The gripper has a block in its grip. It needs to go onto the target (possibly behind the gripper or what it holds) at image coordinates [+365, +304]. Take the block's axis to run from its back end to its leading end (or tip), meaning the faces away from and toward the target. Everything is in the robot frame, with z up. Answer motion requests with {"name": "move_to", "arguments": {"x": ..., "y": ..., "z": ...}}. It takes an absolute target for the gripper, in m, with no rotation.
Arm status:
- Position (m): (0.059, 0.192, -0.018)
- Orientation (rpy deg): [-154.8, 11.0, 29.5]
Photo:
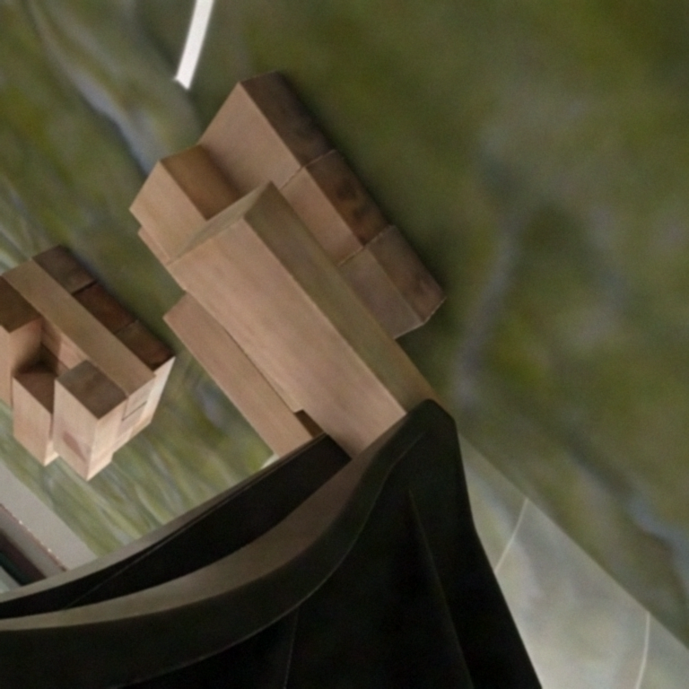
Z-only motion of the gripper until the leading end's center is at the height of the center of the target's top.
{"name": "move_to", "arguments": {"x": 0.059, "y": 0.192, "z": -0.034}}
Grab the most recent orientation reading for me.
[-154.8, 11.0, 29.5]
